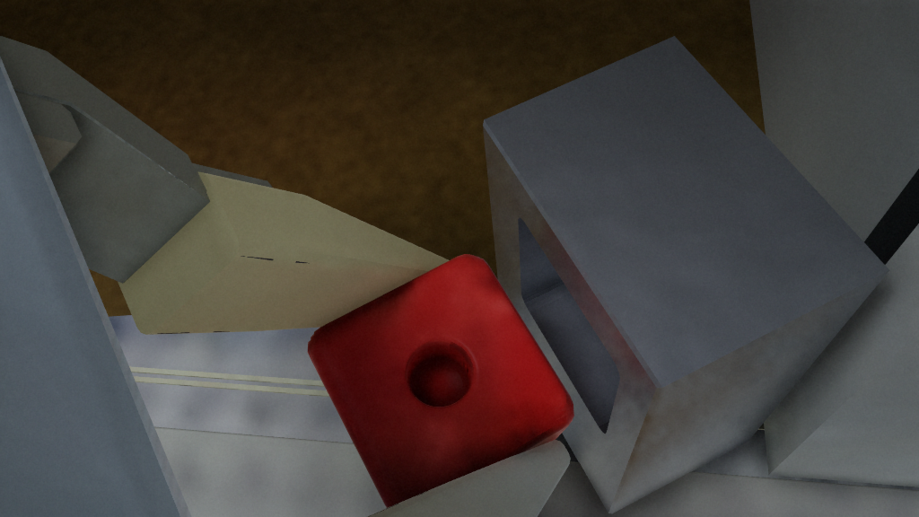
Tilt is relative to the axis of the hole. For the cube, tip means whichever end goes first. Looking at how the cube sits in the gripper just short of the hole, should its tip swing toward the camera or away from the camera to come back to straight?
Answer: Its tip should swing 3° toward the camera.
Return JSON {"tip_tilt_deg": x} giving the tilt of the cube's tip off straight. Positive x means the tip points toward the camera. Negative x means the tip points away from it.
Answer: {"tip_tilt_deg": -3}
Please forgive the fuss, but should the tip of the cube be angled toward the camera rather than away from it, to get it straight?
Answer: Yes
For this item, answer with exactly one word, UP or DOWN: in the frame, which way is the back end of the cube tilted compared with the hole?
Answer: DOWN
